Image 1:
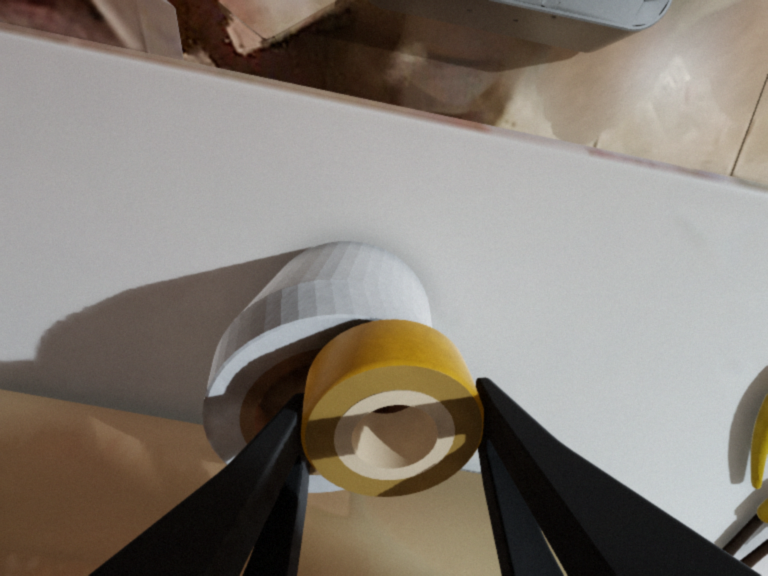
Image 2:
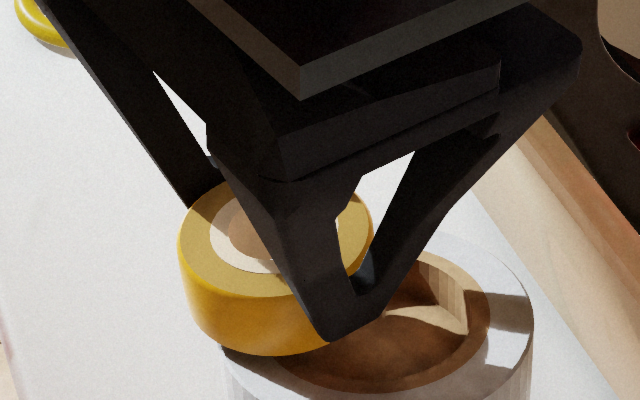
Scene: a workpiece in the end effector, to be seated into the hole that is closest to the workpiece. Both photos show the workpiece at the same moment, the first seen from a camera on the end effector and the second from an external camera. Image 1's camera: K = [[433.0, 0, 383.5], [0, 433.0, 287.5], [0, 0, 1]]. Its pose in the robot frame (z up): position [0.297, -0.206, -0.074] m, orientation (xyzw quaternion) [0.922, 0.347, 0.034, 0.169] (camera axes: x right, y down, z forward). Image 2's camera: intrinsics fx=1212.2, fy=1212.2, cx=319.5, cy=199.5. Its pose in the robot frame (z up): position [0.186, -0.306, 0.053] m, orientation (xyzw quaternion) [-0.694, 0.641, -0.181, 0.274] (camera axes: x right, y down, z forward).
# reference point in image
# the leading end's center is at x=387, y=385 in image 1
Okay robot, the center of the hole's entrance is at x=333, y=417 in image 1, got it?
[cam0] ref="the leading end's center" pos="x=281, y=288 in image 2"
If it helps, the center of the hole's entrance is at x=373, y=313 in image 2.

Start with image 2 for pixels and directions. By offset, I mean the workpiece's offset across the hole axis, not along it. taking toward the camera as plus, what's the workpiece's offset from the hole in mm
-5 mm
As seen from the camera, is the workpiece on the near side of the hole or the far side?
far
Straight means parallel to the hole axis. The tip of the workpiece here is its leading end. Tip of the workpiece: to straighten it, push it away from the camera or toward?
Toward
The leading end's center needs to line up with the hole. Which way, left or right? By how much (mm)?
right, 20 mm
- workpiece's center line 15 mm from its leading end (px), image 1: x=393, y=426
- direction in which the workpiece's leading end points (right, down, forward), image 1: [-0.09, -0.45, 0.89]
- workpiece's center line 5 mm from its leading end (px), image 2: x=279, y=272
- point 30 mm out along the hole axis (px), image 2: x=368, y=203
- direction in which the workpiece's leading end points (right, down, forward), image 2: [0.07, 0.75, 0.66]
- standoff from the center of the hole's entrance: 5 mm
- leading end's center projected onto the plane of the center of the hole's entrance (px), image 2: x=283, y=305
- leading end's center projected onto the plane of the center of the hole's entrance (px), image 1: x=384, y=372
